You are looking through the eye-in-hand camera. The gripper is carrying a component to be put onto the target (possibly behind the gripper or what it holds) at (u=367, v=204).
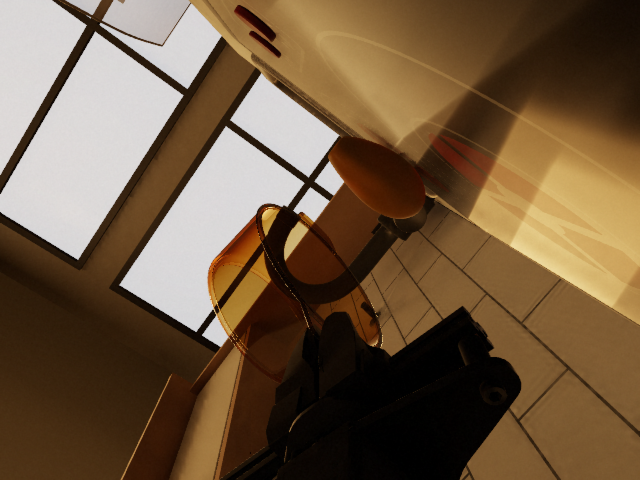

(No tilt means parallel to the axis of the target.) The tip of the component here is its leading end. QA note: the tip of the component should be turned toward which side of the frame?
Left
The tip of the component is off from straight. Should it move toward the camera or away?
away
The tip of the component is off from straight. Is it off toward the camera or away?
toward
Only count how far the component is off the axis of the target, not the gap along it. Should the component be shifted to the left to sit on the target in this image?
Yes
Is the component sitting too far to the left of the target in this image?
No
